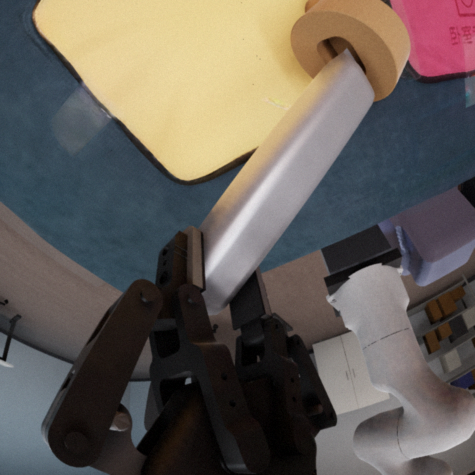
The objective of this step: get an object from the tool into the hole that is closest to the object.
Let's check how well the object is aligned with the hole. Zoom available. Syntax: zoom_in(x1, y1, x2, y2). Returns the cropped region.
zoom_in(255, 40, 475, 260)
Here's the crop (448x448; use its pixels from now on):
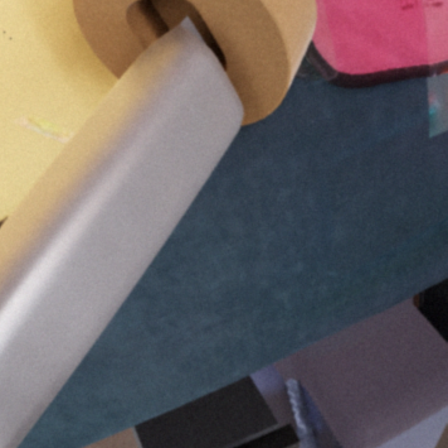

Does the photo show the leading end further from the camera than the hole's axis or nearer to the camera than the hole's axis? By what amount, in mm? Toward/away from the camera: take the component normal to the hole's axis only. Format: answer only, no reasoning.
nearer, 6.4 mm

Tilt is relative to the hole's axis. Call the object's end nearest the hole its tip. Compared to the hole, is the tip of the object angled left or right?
Right.

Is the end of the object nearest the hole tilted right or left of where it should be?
right

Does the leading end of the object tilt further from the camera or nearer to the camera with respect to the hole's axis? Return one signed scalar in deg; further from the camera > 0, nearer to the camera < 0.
-3

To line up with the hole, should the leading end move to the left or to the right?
left

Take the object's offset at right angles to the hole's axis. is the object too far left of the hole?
no

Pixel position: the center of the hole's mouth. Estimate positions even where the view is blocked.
(176, 40)

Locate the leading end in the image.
(214, 58)

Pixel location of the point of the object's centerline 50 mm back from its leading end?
(144, 154)

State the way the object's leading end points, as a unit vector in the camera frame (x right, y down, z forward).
[0.59, -0.80, -0.10]

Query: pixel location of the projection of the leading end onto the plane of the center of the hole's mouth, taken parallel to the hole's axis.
(217, 54)
